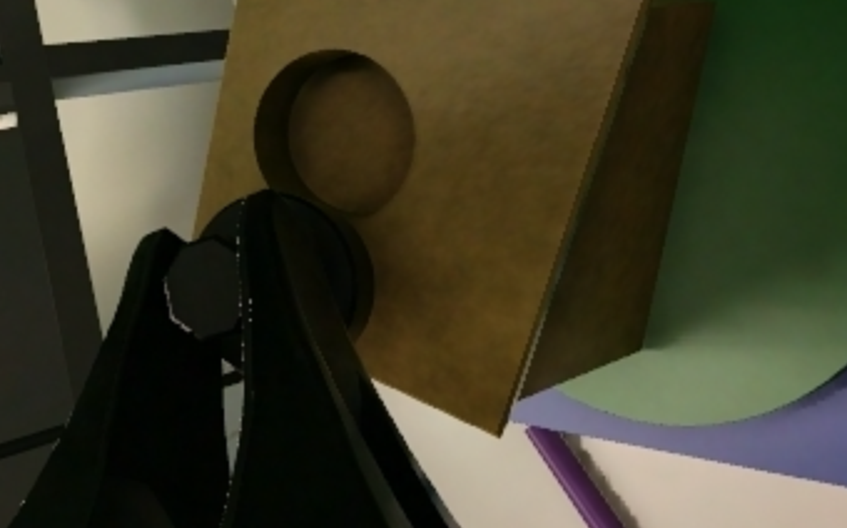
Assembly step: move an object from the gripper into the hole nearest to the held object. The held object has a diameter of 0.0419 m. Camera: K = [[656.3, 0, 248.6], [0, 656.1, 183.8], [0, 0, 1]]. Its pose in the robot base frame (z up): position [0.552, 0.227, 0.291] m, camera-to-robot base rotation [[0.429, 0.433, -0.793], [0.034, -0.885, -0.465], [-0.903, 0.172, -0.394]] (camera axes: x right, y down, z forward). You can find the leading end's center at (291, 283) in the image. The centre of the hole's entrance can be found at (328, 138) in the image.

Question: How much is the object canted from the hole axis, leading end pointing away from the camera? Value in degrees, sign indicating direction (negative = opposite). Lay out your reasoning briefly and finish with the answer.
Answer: If it were straight, the object would be seen about 31° from end-on
It's seen about 22° from end-on
Its rear end leans 31 - 22 = 9° nearer to the camera, so its leading end points further from the camera
So: 9

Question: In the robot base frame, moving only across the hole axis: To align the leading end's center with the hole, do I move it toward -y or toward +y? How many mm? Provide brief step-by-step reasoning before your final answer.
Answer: Move toward the bottom of the picture ≈ -30.9 mm, along [0.60, -0.80, -0.09]
Move further from the camera ≈ -18.6 mm, along [-0.63, -0.53, 0.57]
y: -30.9 × -0.8 + -18.6 × -0.53 = 34.6 mm
So: 34.6 mm +y

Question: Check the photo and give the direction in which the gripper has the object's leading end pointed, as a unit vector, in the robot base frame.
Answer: [-0.48, -0.50, -0.72]

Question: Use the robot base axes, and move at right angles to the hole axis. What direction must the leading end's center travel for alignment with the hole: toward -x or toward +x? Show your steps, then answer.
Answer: Move toward the bottom of the picture ≈ -30.9 mm, along [0.60, -0.80, -0.09]
Move further from the camera ≈ -18.6 mm, along [-0.63, -0.53, 0.57]
x: -30.9 × 0.6 + -18.6 × -0.63 = -6.8 mm
So: -x

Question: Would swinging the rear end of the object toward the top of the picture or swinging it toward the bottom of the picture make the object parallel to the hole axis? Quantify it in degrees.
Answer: 10° down

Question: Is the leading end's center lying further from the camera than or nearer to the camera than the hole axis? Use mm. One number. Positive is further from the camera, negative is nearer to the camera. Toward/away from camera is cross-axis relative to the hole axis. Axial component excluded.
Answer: 18.6

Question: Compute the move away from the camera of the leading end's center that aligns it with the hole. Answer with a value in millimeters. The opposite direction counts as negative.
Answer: -18.6
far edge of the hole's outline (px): (258, 165)
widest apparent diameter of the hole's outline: 175 px
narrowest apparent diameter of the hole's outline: 160 px
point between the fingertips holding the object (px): (221, 230)
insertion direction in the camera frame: [0.52, -0.11, 0.85]
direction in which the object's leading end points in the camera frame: [0.43, 0.11, 0.90]
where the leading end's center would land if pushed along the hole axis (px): (304, 276)
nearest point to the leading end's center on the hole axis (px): (316, 139)
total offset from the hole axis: 36.1 mm
